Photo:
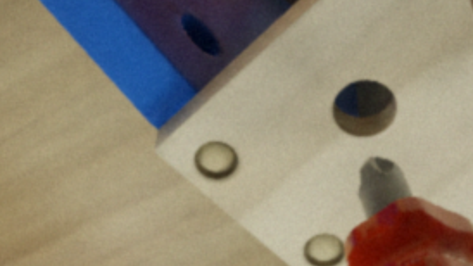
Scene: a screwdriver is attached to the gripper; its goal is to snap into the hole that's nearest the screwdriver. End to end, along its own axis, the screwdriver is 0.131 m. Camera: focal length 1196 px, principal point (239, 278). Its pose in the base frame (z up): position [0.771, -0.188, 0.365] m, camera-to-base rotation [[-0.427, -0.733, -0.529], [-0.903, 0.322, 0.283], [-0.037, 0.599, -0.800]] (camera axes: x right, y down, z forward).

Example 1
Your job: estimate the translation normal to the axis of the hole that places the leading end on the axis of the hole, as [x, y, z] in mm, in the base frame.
[2.1, 0.1, 0.0]
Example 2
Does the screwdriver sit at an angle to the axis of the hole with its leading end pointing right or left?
Left
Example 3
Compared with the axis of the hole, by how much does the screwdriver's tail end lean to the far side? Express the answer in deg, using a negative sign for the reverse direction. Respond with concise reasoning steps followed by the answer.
Leading end at (373, 164)
30 mm back along its center line: (392, 215)
If it were straight, that would be at (381, 244)
The difference has a component of 25.5 px to the near side
At about 4.19 px/mm, that's 25.5 / 4.19 = 6.1 mm
Its tail end leans asin(6.1 / 30) = 12° that way, so its leading end points to the far side
So: -12
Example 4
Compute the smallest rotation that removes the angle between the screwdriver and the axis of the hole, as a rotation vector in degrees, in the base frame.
[-8, -10, 0]
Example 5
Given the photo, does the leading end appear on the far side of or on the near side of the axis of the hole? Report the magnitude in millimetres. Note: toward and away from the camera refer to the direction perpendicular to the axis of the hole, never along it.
1.9 mm to the far side
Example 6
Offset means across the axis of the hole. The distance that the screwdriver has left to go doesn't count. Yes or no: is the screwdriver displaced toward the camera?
No
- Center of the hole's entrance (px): (364, 109)
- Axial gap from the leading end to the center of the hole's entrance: 21.5 mm
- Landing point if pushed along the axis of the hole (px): (368, 116)
